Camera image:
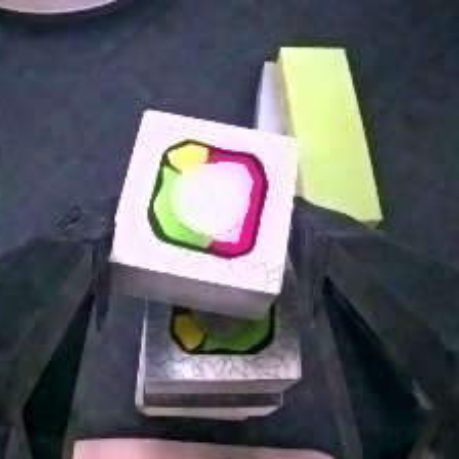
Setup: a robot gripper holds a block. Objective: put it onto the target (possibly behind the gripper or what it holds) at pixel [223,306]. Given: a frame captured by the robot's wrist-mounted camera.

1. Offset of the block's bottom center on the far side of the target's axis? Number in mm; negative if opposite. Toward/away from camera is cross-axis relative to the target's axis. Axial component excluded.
15.2

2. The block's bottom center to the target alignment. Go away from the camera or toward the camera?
Toward

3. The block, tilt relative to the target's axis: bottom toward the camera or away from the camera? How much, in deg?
Away, 1°

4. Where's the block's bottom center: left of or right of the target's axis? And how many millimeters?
Left, 9.9 mm

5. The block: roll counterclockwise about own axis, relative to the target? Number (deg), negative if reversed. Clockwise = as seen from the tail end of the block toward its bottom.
-11

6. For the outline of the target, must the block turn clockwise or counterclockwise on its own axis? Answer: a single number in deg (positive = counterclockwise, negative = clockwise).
11

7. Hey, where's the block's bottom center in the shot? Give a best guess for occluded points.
(200, 236)

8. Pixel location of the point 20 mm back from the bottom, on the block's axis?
(207, 202)

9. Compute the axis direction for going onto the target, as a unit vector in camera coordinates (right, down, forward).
[-0.02, 0.51, 0.86]

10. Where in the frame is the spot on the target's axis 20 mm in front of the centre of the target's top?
(233, 281)

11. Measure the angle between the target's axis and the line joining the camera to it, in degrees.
17°

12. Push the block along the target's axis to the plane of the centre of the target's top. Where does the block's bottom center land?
(199, 241)

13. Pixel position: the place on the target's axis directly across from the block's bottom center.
(225, 302)
